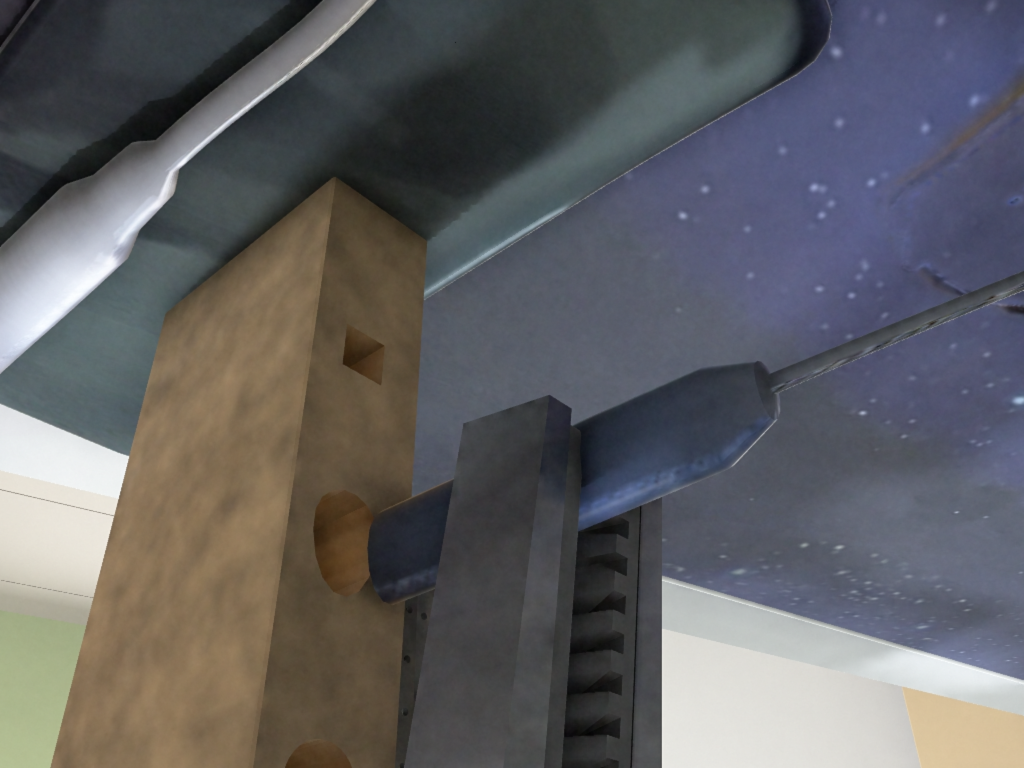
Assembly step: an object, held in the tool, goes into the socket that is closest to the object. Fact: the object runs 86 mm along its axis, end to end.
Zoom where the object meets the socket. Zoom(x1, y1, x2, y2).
zoom(170, 308, 630, 768)
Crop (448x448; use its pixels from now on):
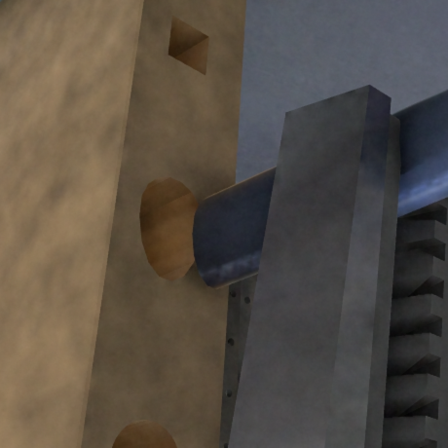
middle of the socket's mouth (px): (170, 227)
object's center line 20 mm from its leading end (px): (325, 196)
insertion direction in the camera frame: [-0.74, 0.39, 0.55]
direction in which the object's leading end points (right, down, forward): [-0.73, 0.38, 0.56]
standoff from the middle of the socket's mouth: 1.1 mm
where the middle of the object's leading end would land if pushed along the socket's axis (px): (206, 246)
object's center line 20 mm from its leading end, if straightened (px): (326, 194)
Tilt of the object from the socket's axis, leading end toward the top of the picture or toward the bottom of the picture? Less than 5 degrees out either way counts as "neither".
neither
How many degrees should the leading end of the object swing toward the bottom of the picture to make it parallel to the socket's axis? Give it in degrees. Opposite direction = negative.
0
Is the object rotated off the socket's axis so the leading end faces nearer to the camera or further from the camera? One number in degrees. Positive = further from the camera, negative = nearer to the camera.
1
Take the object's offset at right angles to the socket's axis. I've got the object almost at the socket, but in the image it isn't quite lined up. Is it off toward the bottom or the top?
bottom
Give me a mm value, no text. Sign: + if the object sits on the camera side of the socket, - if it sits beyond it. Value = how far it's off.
-4.6
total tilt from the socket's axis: 1 degree
